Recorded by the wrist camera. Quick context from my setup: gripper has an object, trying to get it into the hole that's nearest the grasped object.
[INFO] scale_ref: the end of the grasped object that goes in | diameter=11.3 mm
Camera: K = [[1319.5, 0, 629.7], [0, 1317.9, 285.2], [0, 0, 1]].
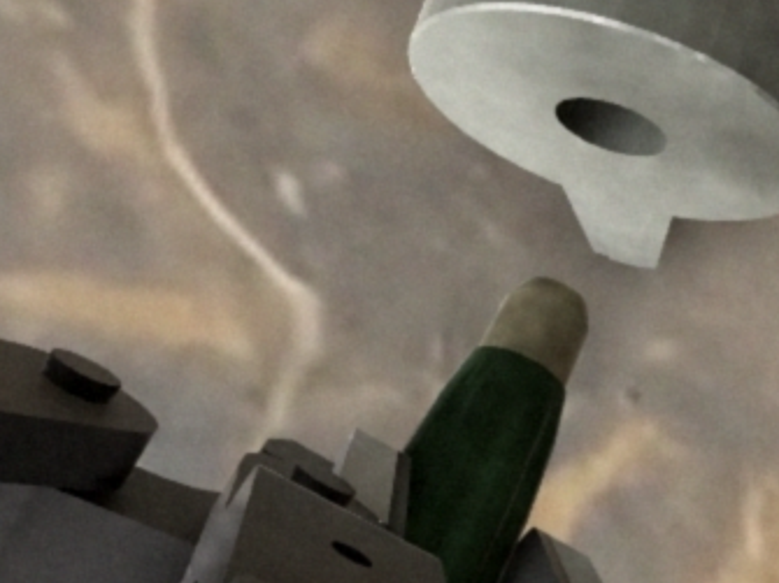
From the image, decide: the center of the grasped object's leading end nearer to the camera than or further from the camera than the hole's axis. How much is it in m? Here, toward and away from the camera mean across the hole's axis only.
0.009 m nearer
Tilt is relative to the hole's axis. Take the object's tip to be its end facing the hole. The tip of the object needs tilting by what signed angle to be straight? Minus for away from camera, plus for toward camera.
+12°
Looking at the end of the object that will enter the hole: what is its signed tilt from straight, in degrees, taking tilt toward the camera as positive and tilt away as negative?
-12°
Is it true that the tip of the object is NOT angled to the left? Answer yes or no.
yes
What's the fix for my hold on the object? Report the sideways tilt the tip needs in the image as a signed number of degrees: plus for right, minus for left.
-7°
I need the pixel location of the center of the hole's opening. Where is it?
(611, 127)
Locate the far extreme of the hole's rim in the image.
(604, 148)
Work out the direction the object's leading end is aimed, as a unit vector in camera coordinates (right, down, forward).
[0.37, -0.80, 0.48]
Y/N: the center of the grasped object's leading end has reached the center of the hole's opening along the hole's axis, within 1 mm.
no
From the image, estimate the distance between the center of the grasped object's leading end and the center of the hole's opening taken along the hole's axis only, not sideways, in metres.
0.026
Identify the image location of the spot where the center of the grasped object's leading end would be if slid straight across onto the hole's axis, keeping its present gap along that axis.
(550, 308)
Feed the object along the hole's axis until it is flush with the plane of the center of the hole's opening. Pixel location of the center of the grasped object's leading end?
(623, 102)
